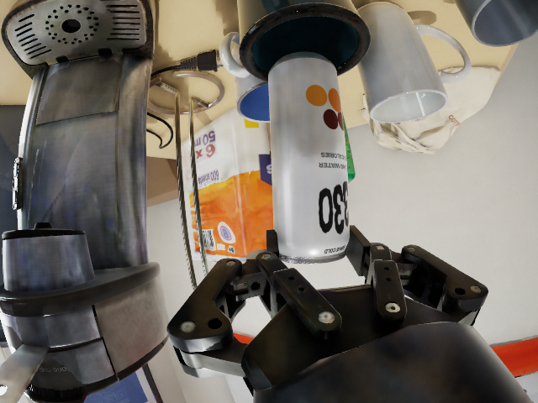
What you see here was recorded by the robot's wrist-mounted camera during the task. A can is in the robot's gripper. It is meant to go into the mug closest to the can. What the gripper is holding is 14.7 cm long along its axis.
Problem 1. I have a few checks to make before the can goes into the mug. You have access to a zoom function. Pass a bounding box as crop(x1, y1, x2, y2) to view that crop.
crop(120, 0, 450, 330)
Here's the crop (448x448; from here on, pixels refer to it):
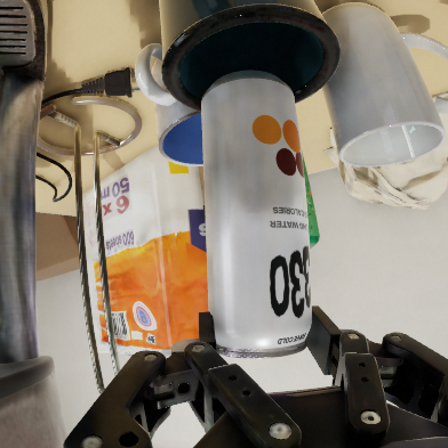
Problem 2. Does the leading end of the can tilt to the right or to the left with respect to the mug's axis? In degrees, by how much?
Right, 5°
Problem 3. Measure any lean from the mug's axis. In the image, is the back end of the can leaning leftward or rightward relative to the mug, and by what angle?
Leftward, 5°
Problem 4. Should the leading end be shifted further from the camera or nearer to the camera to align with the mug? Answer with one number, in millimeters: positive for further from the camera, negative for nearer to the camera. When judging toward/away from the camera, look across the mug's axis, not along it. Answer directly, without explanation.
-10
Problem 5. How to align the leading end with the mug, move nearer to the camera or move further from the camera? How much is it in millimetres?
Nearer, 10 mm
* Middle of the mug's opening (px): [253, 72]
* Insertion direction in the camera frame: [-0.13, -0.99, 0.06]
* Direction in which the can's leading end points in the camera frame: [-0.05, -1.00, 0.03]
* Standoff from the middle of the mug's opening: 6 mm
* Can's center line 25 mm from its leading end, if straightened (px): [254, 126]
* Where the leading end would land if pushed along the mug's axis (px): [244, 84]
